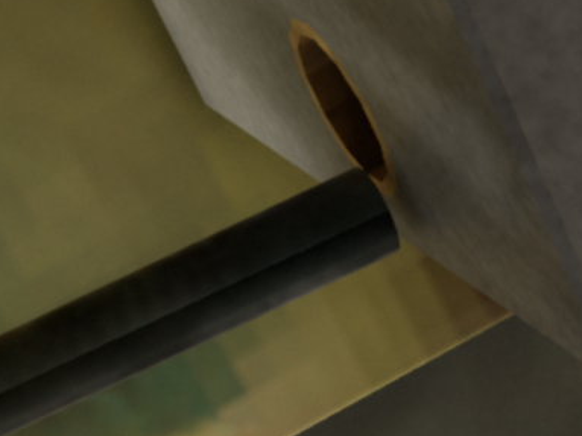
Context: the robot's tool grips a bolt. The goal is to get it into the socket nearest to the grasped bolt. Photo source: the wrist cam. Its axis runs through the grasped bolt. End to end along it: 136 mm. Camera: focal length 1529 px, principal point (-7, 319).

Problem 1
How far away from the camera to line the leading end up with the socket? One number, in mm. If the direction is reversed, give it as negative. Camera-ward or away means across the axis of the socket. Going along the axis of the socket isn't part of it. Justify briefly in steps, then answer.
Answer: Leading end at (377, 209), socket at (341, 108)
Gap along the axis ≈ 1.7 mm
Pushed straight in, it lands at (401, 195)
Its miss has a component of 8.2 px closer to the camera
Scale that way ≈ 3.63 px/mm
Offset = 8.2 / 3.63 = 2.3 mm
=> 2.3

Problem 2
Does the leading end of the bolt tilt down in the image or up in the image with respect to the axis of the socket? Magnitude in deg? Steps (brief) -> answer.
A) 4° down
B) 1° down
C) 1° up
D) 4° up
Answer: Leading end at (377, 209)
20 mm back along its center line: (78, 351)
If it were straight, that would be at (89, 372)
The difference has a component of 24.1 px up in the image
At about 16.38 px/mm, that's 24.1 / 16.38 = 1.5 mm
Its rear end leans asin(1.5 / 20) = 4° that way, so its leading end points down in the image
=> A

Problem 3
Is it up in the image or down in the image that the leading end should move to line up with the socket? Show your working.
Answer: Leading end at (377, 209), socket at (341, 108)
Gap along the axis ≈ 1.7 mm
Pushed straight in, it lands at (401, 195)
Its miss has a component of 105.2 px down in the image
Scale that way ≈ 16.33 px/mm
Offset = 105.2 / 16.33 = 6.4 mm
=> Up
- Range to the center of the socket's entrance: 9.8 cm
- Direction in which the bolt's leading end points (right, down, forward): [0.90, -0.43, -0.04]
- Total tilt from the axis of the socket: 4°
